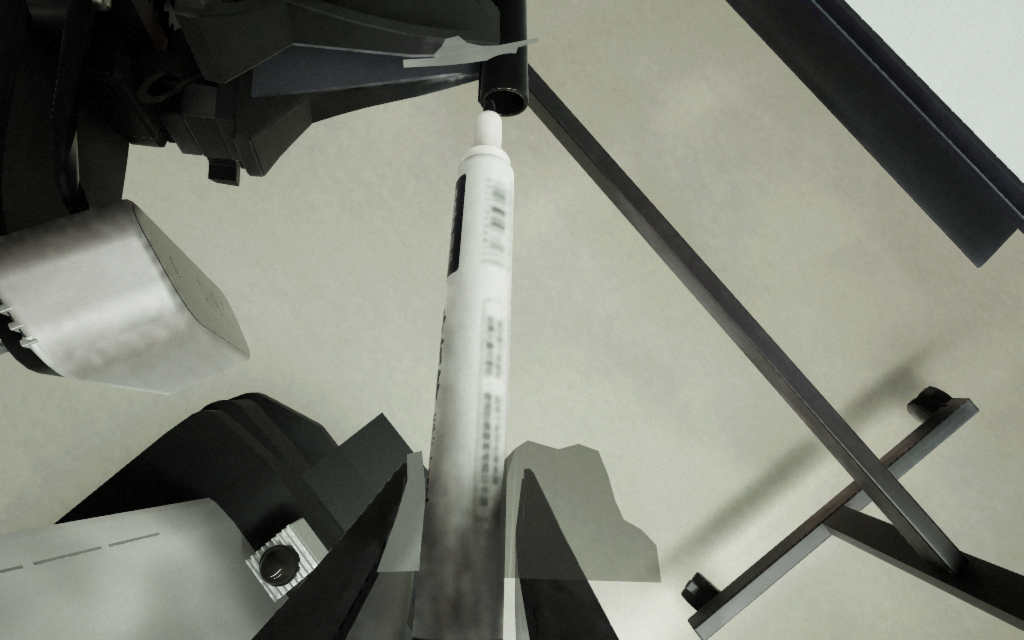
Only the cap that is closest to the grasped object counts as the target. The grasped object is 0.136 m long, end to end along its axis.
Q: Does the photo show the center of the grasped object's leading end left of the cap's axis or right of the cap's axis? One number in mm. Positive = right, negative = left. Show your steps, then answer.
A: Leading end at [490, 101], cap at [504, 103]
Gap along the axis ≈ 2.3 mm
Pushed straight in, it lands at [490, 93]
Its miss has a component of 14.1 px left
Scale that way ≈ 3.47 px/mm
Offset = 14.1 / 3.47 = 4.1 mm
So: -4.1
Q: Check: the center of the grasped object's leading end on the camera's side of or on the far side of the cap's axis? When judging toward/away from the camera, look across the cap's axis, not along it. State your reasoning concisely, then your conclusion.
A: Leading end at [490, 101], cap at [504, 103]
Gap along the axis ≈ 2.3 mm
Pushed straight in, it lands at [490, 93]
Its miss has a component of 9.1 px towards the camera
Scale that way ≈ 2.08 px/mm
Offset = 9.1 / 2.08 = 4.4 mm
So: camera's side
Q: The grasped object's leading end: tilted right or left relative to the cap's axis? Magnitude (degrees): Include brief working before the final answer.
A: Leading end at [490, 101]
50 mm back along its center line: [481, 248]
If it were straight, that would be at [484, 271]
The difference has a component of 2.8 px left
At about 3.95 px/mm, that's 2.8 / 3.95 = 0.7 mm
Its back end leans asin(0.7 / 50) = 1° that way, so its leading end points right
So: 1 degree right
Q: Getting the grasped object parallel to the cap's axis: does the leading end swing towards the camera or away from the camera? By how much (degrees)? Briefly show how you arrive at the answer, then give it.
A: If it were straight, the grasped object would be seen about 57° from end-on
It's seen about 41° from end-on
Its back end leans 57 - 41 = 16° towards the camera, so its leading end points away from the camera
So: 16 degrees towards
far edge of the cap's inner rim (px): [503, 114]
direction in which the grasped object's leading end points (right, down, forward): [0.02, -0.90, 0.44]
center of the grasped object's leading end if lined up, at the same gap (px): [503, 110]
